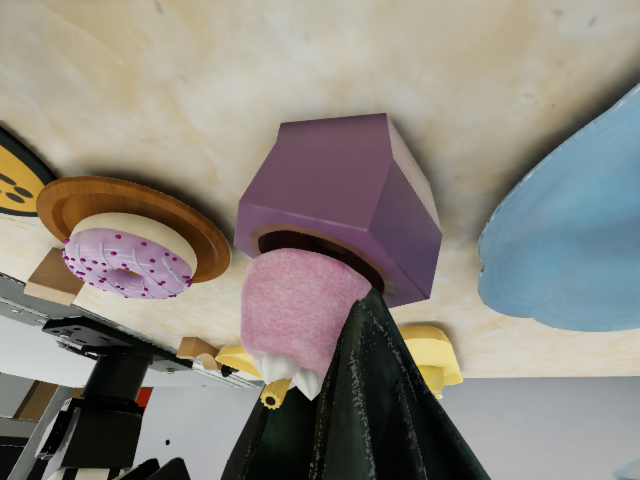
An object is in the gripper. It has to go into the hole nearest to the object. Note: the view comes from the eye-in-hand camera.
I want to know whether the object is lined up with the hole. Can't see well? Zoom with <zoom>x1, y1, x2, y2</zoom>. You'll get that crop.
<zoom>160, 170, 470, 480</zoom>
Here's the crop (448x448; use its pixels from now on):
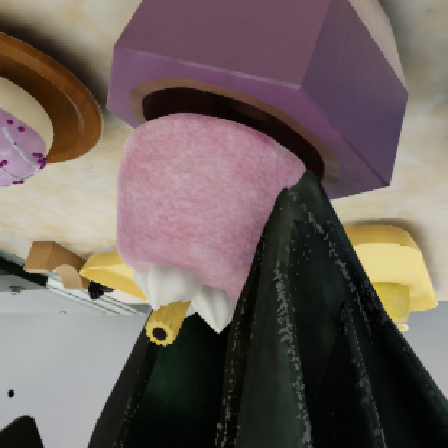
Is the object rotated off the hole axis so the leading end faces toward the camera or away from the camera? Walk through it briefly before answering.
If it were straight, the object would be seen about 73° from end-on
It's seen about 64° from end-on
Its rear end leans 73 - 64 = 9° toward the camera, so its leading end points away from the camera
=> away
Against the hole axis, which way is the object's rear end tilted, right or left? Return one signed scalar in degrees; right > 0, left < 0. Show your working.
Leading end at (220, 165)
30 mm back along its center line: (190, 269)
If it were straight, that would be at (178, 267)
The difference has a component of 11.8 px right
At about 3.89 px/mm, that's 11.8 / 3.89 = 3.0 mm
Its rear end leans asin(3.0 / 30) = 6° that way, so its leading end points left
=> 6
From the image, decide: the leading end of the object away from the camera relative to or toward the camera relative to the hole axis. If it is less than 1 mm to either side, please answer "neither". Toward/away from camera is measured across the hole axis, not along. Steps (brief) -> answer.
Leading end at (220, 165), hole at (230, 143)
Gap along the axis ≈ 8.7 mm
Pushed straight in, it lands at (230, 140)
Its miss has a component of 3.7 px toward the camera
Scale that way ≈ 1.16 px/mm
Offset = 3.7 / 1.16 = 3.2 mm
=> toward
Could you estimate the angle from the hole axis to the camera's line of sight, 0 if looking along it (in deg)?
69
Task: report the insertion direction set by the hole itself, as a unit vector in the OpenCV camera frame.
[0.36, -0.83, 0.44]
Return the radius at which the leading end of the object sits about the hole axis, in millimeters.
3.2
